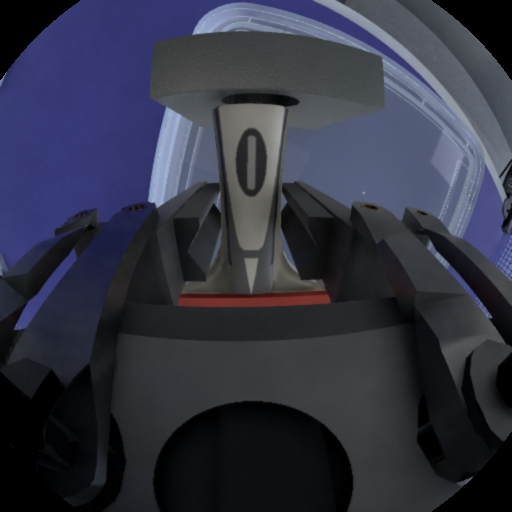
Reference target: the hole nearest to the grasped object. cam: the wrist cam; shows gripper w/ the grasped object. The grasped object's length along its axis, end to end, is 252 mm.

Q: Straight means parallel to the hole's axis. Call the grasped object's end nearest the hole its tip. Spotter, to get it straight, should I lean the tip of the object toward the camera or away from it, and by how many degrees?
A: Away from the camera, 3°
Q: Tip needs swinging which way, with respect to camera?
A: Away from the camera.
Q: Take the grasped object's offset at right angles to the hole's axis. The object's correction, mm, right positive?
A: 4 mm
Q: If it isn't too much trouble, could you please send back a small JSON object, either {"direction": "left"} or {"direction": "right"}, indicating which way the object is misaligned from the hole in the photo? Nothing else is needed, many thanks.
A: {"direction": "left"}
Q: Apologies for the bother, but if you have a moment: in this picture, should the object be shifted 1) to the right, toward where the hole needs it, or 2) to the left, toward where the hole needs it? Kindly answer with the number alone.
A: 1
